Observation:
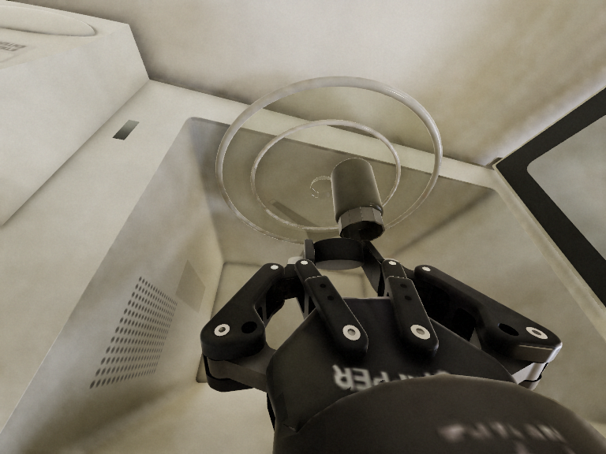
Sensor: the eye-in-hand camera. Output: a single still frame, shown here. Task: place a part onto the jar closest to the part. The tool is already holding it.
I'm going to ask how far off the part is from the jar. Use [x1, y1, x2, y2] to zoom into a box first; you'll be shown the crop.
[260, 160, 420, 320]
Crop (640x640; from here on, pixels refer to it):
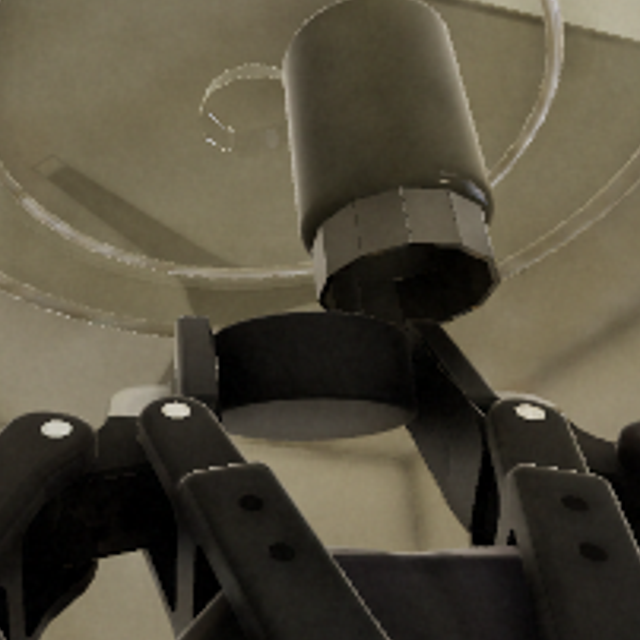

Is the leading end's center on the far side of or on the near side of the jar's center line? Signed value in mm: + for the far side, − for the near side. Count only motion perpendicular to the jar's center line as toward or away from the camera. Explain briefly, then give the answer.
Leading end at (304, 342), jar at (407, 291)
Gap along the axis ≈ 8.2 mm
Pushed straight on, it lands at (301, 309)
Its miss has a component of 4.4 px to the far side
Scale that way ≈ 2.29 px/mm
Offset = 4.4 / 2.29 = 1.9 mm
Answer: 1.9

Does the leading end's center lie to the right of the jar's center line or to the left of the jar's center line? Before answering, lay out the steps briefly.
Leading end at (304, 342), jar at (407, 291)
Gap along the axis ≈ 8.2 mm
Pushed straight on, it lands at (301, 309)
Its miss has a component of 108.0 px left
Scale that way ≈ 4.78 px/mm
Offset = 108.0 / 4.78 = 22.6 mm
Answer: Left

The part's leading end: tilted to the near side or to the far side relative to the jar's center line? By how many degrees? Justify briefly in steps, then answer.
If it were straight, the part would be seen about 63° from end-on
It's seen about 72° from end-on
Its back end leans 72 - 63 = 9° to the far side, so its leading end points to the near side
Answer: Near side, 9°
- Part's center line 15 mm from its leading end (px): (308, 412)
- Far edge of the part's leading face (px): (314, 370)
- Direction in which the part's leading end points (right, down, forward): [0.01, -0.92, 0.40]
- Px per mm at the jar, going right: 4.9
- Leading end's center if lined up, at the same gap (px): (414, 325)
